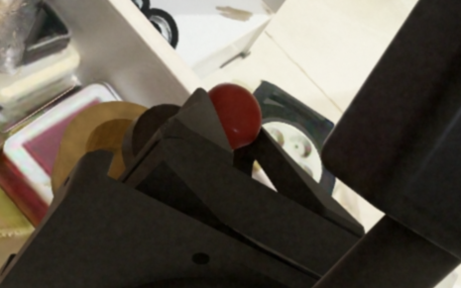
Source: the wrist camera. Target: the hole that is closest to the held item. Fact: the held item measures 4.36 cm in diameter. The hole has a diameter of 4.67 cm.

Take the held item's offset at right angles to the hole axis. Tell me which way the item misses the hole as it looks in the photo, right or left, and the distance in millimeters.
Right, 10 millimeters
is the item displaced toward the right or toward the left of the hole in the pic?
toward the right
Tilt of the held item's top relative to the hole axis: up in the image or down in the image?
Down
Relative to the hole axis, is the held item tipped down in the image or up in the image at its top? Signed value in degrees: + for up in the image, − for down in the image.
-10
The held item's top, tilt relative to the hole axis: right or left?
Right
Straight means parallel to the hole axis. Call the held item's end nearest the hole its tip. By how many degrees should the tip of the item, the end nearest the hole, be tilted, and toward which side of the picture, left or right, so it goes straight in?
10° to the right
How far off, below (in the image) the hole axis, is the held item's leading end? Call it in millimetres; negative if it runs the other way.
18
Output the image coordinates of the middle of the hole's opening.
(127, 153)
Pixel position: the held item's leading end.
(162, 153)
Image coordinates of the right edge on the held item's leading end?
(200, 164)
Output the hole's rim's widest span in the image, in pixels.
83 px
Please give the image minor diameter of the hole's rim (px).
71 px
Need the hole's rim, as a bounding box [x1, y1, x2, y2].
[85, 118, 166, 191]
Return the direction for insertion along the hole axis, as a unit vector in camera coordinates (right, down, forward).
[-0.44, 0.48, 0.76]
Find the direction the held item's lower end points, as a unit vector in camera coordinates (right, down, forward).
[-0.58, 0.28, 0.77]
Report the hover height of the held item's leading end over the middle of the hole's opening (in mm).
40 mm
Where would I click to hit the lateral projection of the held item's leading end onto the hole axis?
(146, 119)
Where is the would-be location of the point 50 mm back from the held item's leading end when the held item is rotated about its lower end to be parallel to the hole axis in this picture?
(199, 100)
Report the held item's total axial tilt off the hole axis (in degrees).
14 degrees
